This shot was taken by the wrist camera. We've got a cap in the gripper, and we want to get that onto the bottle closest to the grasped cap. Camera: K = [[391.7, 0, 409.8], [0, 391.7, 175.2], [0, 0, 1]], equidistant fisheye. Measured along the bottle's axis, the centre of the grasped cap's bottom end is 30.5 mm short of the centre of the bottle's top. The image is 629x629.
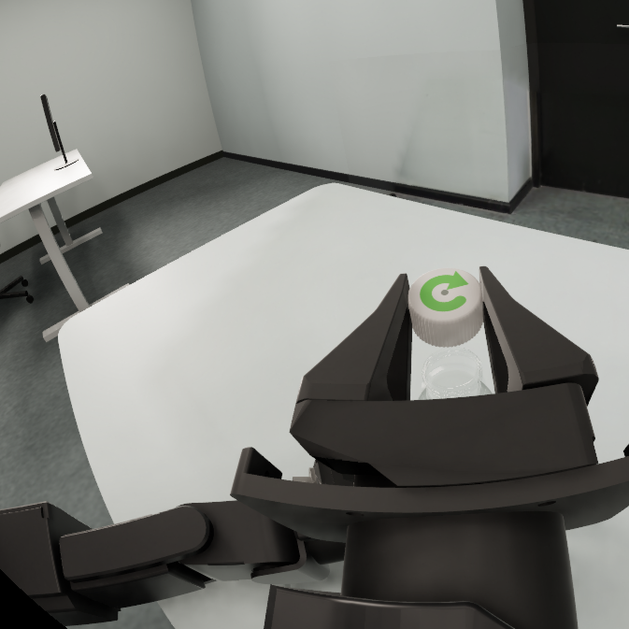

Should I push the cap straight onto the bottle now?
No. Tilt the cap's tail end 8 deg to the far side, pivoting on its bottom. Move the cap 3 mm to the near side. Then slide it straight on.
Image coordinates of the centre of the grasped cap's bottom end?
[447, 318]
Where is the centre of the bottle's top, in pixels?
[451, 366]
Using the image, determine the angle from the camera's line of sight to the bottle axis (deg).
40 deg
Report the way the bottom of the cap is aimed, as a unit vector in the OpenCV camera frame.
[0.12, 0.86, 0.50]
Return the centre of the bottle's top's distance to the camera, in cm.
19.4 cm
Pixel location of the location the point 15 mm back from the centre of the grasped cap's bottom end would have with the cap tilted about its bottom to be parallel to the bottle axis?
[444, 292]
